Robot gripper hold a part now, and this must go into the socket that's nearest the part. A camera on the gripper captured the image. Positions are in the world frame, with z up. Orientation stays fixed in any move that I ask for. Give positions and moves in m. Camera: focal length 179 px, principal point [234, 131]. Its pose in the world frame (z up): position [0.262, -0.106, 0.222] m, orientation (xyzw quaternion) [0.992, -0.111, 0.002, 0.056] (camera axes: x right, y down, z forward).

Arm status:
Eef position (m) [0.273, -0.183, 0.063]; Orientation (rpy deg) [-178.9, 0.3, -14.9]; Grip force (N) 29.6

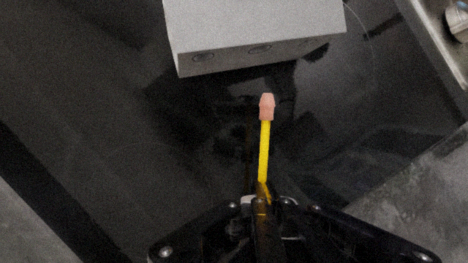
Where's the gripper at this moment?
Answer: [0.273, -0.183, 0.063]
